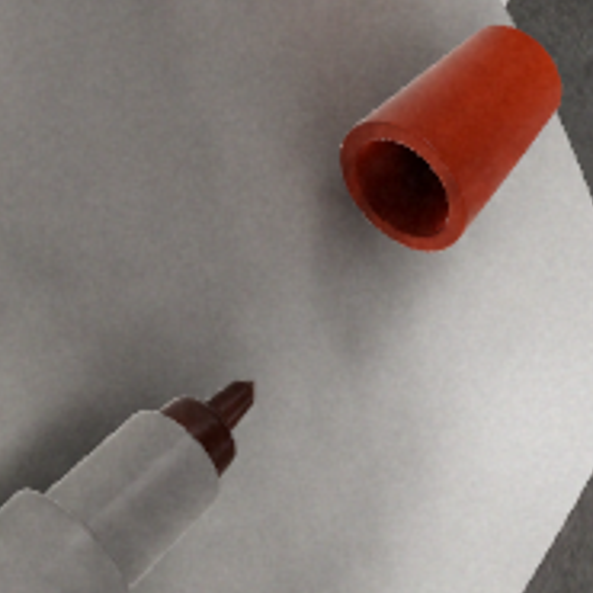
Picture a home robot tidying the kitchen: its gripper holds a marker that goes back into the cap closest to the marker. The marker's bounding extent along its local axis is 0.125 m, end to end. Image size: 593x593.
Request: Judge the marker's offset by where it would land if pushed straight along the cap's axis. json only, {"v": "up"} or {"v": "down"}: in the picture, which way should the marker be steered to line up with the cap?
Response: {"v": "up"}

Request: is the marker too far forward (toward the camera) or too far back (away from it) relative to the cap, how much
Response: too far back, 3 mm

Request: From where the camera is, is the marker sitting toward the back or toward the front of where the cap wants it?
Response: back
